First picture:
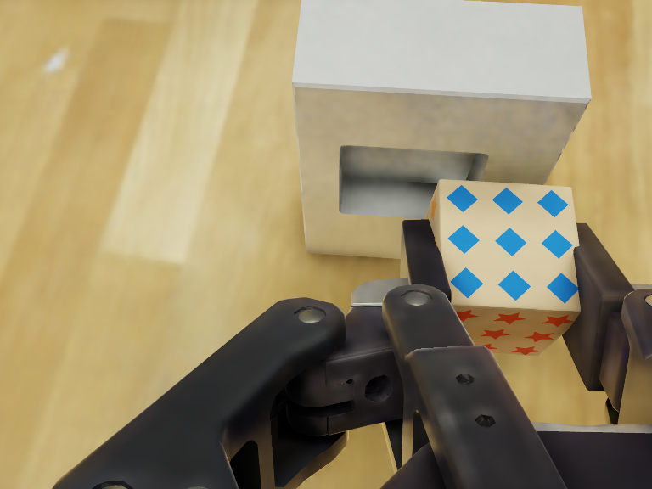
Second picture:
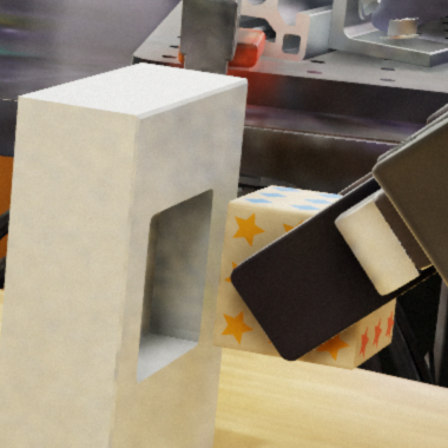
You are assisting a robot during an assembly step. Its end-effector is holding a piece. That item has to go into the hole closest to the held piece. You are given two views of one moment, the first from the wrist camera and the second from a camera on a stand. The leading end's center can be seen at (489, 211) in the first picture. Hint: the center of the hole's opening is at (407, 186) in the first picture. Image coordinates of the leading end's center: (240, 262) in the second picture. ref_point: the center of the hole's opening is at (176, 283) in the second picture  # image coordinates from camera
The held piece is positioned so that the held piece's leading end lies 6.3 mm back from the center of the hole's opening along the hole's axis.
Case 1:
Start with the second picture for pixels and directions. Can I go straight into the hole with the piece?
Not yet. Roll the piece 3 degrees counterclockwise, as seen from its rear end. Move the piece 6.3 mm down in the image and 18.5 mm towards the camera. Then slide it straight in.
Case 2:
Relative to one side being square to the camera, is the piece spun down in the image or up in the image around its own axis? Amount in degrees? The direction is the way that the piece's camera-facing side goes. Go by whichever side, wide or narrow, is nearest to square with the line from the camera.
11 degrees down
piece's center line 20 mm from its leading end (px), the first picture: (492, 288)
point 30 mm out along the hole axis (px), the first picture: (404, 300)
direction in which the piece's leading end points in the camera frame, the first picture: [0.07, -0.90, 0.44]
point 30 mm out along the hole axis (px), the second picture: (318, 309)
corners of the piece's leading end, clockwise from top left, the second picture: (222, 200), (270, 183), (256, 320), (208, 346)
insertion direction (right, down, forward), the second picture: [-0.95, -0.15, 0.28]
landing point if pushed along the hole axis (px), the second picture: (211, 257)
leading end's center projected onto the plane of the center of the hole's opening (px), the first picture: (488, 188)
